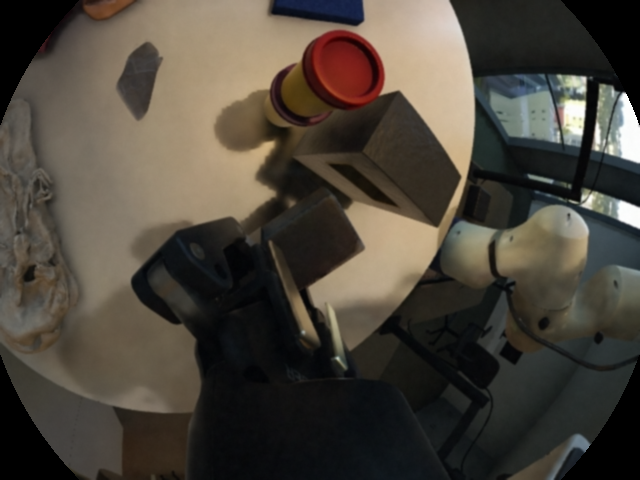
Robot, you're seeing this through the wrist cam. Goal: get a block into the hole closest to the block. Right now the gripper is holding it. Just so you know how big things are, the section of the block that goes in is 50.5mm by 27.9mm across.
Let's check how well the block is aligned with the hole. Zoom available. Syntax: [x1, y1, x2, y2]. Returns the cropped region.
[180, 60, 490, 370]
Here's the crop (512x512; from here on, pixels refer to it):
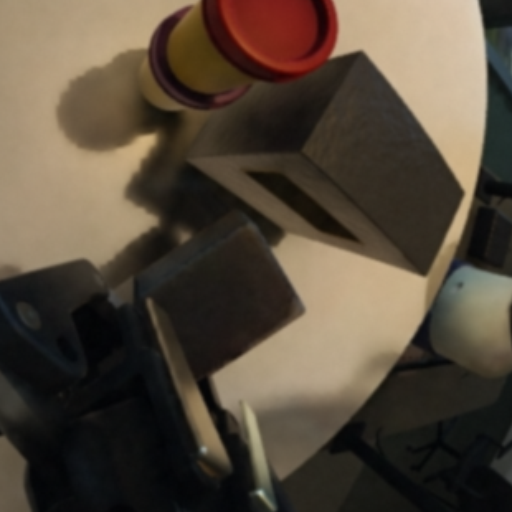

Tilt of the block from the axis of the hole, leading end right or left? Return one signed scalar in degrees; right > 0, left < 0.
26

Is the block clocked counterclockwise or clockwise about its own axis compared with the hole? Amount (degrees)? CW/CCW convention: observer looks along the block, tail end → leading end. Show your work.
Across its leading end, its midline runs from (245,212) to (298,299)
Matched to the hole, that would run from (247,214) to (295,297)
So it's rolled about 7° counterclockwise
=> counterclockwise, 7°
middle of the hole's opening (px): (303,206)
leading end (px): (273,258)
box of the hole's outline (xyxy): [242, 170, 362, 243]
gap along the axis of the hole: 27.1 mm
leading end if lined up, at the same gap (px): (273,258)
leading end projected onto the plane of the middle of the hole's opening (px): (303,206)
